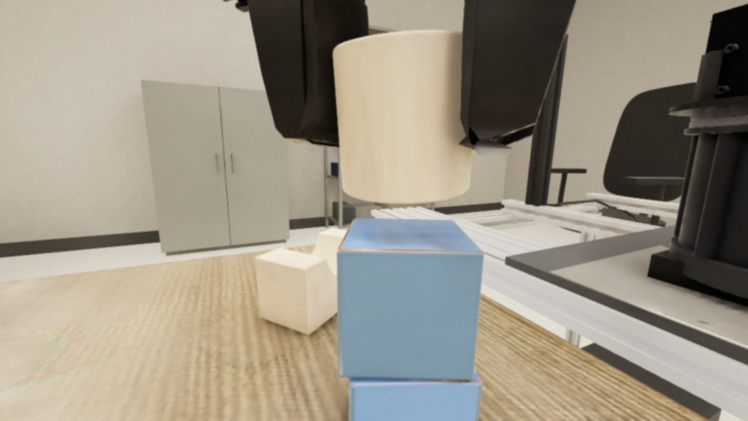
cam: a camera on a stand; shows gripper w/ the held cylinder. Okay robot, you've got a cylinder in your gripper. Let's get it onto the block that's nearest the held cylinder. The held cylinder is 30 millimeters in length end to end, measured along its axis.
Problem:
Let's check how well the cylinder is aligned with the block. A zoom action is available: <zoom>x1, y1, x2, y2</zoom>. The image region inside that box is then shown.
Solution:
<zoom>240, 0, 590, 350</zoom>
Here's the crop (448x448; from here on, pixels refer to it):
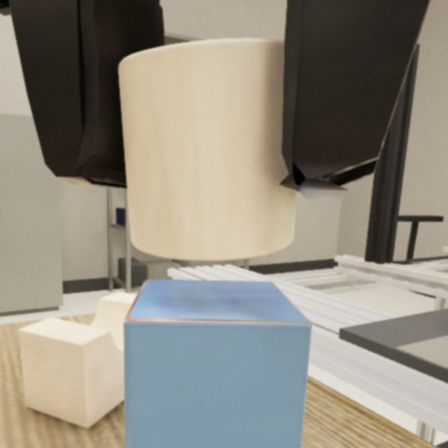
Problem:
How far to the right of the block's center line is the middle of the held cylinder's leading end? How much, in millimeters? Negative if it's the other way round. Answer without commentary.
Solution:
-1
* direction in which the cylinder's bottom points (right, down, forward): [0.04, 0.95, 0.32]
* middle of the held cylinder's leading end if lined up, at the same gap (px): [214, 238]
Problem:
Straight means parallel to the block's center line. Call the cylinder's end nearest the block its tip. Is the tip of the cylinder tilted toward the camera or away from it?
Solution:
away
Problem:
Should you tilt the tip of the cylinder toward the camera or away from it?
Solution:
toward
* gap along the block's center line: 11 mm
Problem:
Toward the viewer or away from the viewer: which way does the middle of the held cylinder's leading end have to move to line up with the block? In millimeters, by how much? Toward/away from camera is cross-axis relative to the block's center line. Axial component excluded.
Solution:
0 mm
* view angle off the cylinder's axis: 76°
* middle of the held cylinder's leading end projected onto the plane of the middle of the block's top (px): [208, 296]
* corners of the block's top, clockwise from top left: [141, 277], [273, 280], [316, 323], [122, 318]
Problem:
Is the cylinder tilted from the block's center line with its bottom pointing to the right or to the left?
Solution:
right
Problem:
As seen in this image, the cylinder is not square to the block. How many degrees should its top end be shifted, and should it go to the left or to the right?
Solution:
3 degrees, to the right
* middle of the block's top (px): [211, 296]
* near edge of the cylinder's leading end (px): [210, 262]
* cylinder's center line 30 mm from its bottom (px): [208, 57]
